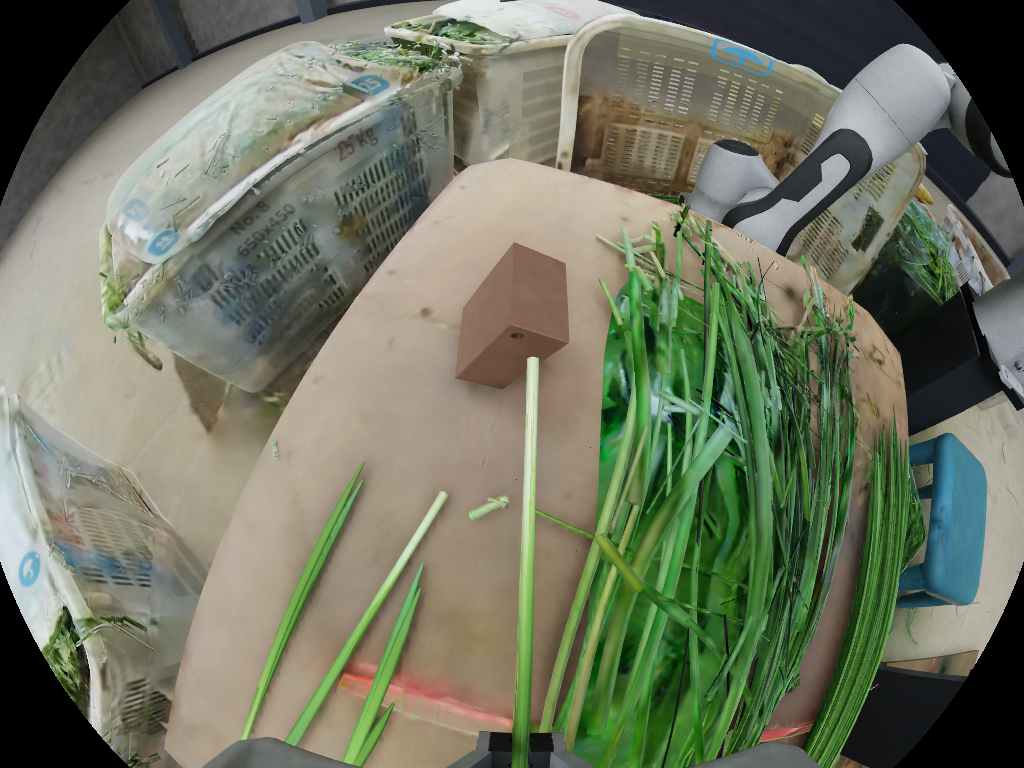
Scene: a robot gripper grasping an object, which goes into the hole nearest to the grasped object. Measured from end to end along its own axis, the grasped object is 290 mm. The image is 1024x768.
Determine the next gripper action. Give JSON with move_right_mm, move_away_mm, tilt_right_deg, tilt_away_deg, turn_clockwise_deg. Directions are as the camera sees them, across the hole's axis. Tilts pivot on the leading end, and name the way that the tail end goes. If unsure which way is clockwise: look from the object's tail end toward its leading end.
{"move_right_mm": -6.9, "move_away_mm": 0.4, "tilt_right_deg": 0, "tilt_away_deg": -7, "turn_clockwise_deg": 0}
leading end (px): (533, 356)
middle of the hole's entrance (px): (517, 335)
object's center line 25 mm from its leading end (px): (531, 415)
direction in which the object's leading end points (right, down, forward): [0.03, -0.96, 0.27]
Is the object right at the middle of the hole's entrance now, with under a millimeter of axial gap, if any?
no
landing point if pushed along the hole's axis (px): (533, 335)
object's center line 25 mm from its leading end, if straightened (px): (532, 413)
